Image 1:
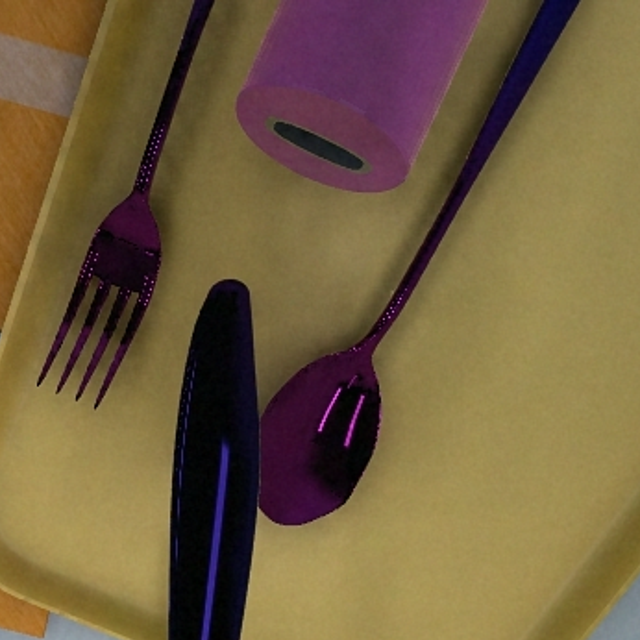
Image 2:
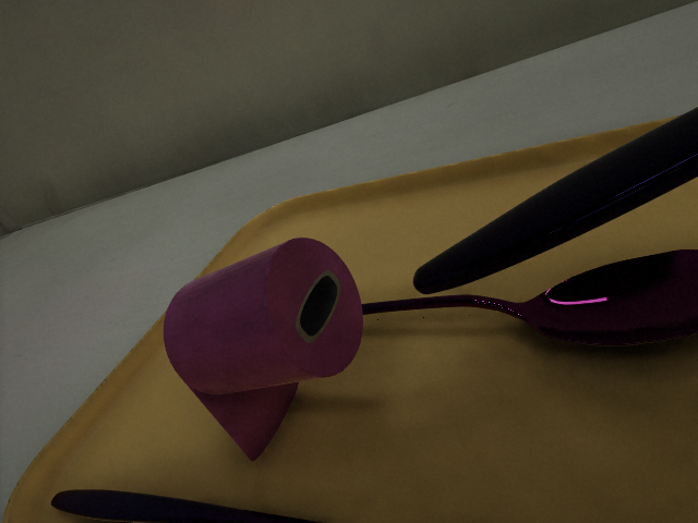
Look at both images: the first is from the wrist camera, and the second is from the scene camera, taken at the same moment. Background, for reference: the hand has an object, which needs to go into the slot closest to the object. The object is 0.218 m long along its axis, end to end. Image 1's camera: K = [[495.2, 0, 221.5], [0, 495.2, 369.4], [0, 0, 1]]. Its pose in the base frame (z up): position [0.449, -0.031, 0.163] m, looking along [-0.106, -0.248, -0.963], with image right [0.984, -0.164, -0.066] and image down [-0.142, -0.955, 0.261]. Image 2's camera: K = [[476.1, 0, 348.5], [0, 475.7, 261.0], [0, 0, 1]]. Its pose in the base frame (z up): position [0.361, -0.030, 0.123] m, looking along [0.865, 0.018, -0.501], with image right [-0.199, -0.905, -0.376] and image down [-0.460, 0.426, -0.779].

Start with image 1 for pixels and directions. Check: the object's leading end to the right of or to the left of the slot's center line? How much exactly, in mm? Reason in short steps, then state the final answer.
Leading end at (231, 278), slot at (318, 146)
Gap along the axis ≈ 31.1 mm
Pushed straight in, it lands at (296, 132)
Its miss has a component of 25.8 px to the left
Scale that way ≈ 5.06 px/mm
Offset = 25.8 / 5.06 = 5.1 mm
Answer: Left, 5.1 mm

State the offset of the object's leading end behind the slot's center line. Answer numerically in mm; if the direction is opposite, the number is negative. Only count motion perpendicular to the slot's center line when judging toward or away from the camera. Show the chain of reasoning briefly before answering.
Image 1: leading end at (231, 278), slot at (318, 146)
Image 2: leading end at (413, 285), slot at (319, 304)
Let g be the gap along the axis, d the offset away from image 1's camera, and s the offset to the right in image 1
s ≈ -5.1 mm
In image 1 it looks 28.0 mm out along the axis: 0.92 g + 0.39 d + 0.01 s = 28.0
In image 2 it looks 1.7 mm across the axis (down is positive): 0.83 d - 0.56 s = 1.7
Solving: g = 31.1 mm, d = -1.4 mm
Answer: -1.4

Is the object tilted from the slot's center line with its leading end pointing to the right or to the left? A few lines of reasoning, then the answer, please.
Leading end at (231, 278)
50 mm back along its center line: (212, 523)
If it were straight, that would be at (131, 502)
The difference has a component of 82.4 px to the right
At about 4.86 px/mm, that's 82.4 / 4.86 = 17.0 mm
Its rear end leans asin(17.0 / 50) = 20° that way, so its leading end points to the left
Answer: Left
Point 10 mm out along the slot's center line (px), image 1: (297, 193)
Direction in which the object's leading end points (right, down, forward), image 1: [0.08, -1.00, -0.06]
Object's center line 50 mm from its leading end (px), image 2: (656, 160)
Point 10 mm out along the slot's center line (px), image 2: (349, 296)
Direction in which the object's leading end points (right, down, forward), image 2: [-0.83, 0.46, 0.31]
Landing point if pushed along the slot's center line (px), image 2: (308, 314)

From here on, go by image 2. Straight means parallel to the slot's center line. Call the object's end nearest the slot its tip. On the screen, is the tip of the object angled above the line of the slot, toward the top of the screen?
No

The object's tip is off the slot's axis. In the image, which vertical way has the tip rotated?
Down

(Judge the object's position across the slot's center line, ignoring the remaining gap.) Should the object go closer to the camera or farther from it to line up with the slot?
Farther

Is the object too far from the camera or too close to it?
Too close to the camera, by 5.0 mm.

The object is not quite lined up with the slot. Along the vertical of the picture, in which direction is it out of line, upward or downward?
Downward
